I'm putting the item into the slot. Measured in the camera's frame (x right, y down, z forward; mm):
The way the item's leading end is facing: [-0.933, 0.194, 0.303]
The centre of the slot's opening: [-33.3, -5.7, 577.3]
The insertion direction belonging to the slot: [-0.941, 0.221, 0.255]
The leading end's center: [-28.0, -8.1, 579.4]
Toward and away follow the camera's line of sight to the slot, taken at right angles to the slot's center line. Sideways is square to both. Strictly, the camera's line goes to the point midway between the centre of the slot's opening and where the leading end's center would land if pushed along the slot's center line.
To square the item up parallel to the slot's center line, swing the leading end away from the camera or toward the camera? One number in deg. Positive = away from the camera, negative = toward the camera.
-3

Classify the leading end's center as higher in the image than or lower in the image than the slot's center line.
Higher

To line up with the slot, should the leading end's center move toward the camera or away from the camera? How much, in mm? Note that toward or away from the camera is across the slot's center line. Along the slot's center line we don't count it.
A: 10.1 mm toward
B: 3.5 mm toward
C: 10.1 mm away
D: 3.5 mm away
B

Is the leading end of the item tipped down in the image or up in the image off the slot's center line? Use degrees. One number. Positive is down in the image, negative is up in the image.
-1
